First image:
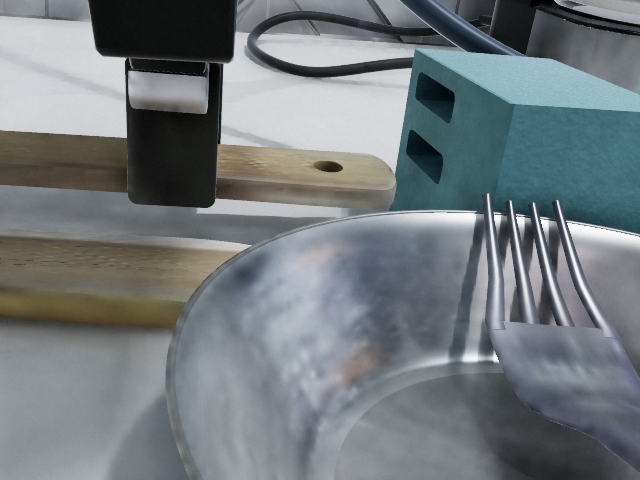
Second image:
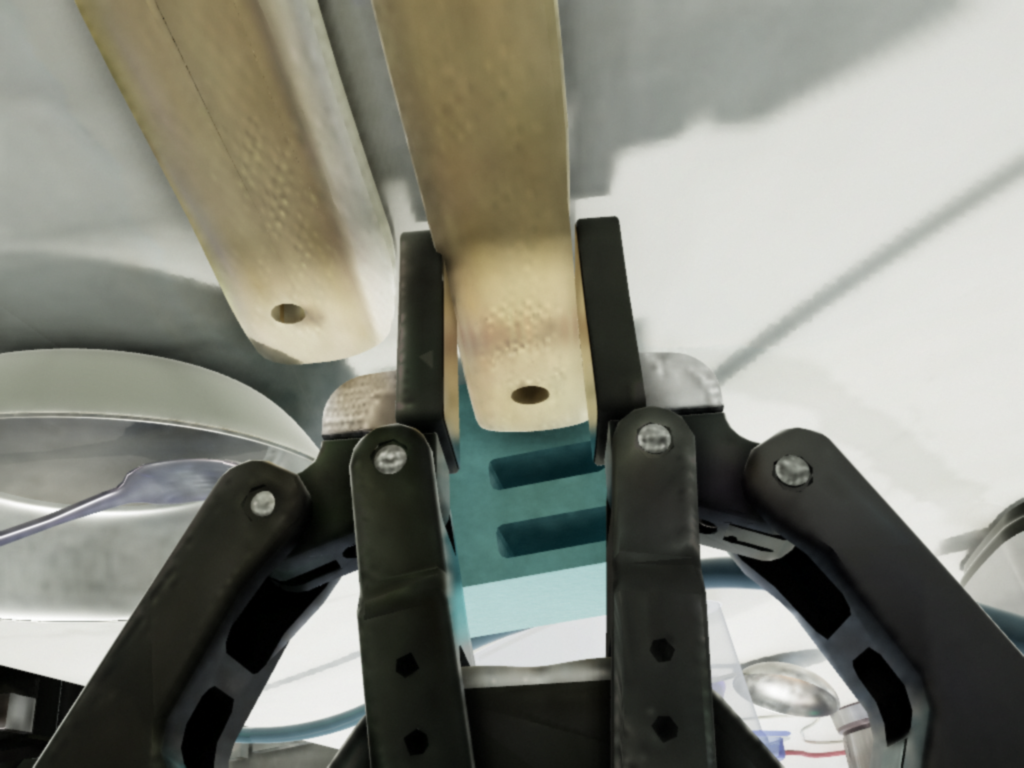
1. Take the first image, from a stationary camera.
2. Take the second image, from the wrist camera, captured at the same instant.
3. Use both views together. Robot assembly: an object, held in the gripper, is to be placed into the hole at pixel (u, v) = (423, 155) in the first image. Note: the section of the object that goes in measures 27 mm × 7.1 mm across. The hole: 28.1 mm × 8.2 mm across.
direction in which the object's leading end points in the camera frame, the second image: [0.09, 0.48, 0.87]

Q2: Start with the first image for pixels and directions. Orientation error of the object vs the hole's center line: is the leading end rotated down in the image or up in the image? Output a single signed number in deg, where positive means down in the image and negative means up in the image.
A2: 1.3
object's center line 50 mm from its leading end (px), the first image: (214, 171)
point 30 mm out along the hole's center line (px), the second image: (526, 409)
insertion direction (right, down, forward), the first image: [0.97, 0.01, 0.24]
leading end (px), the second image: (537, 420)
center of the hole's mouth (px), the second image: (547, 464)
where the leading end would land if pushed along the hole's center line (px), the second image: (542, 434)
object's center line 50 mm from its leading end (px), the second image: (518, 299)

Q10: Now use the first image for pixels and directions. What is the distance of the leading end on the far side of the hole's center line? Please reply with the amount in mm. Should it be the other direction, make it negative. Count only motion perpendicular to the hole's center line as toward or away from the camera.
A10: 2.5

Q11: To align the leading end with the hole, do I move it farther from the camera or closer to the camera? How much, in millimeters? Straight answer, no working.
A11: closer, 2.5 mm

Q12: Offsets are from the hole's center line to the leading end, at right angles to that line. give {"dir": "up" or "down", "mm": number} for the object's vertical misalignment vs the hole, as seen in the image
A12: {"dir": "down", "mm": 7.7}

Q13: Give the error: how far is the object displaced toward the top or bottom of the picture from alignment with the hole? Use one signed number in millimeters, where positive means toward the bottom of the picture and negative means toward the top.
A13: +7.7 mm
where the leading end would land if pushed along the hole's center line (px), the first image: (418, 182)

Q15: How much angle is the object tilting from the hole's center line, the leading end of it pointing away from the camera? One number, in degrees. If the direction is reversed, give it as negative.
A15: -4.9

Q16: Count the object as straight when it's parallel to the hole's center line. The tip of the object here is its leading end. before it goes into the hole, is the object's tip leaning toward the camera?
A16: yes
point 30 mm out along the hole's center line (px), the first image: (319, 150)

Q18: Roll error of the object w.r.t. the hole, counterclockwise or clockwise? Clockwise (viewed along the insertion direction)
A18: clockwise
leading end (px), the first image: (393, 181)

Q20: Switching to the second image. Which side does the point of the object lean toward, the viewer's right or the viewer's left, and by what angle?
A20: The viewer's left, 5.0°

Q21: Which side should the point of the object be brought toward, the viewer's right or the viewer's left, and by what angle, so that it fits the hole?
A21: The viewer's right, 5.0°
